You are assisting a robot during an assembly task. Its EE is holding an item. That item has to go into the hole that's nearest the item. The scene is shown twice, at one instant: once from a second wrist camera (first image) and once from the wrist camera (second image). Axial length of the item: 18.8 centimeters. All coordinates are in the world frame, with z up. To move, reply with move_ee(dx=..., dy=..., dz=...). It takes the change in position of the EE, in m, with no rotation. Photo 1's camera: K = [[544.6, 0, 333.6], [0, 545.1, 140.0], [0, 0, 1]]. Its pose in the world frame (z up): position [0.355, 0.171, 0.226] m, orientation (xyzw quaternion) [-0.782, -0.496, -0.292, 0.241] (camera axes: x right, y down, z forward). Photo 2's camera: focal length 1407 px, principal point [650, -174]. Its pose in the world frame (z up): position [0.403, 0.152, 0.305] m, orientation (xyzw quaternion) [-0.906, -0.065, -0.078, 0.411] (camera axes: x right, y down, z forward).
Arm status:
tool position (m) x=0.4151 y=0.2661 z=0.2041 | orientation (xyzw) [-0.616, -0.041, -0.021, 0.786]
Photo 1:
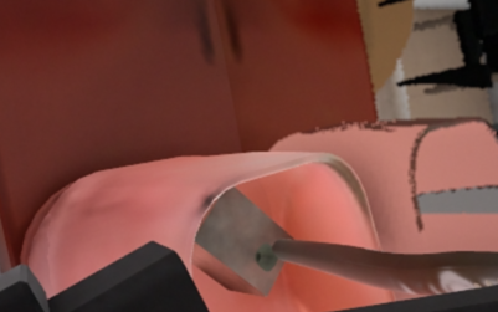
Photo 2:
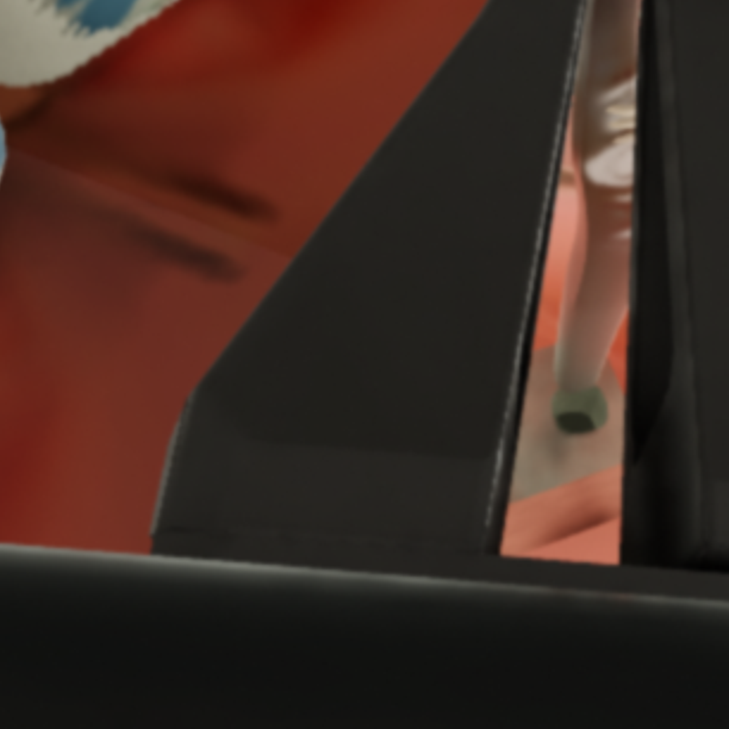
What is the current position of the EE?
x=0.4151 y=0.2661 z=0.2041
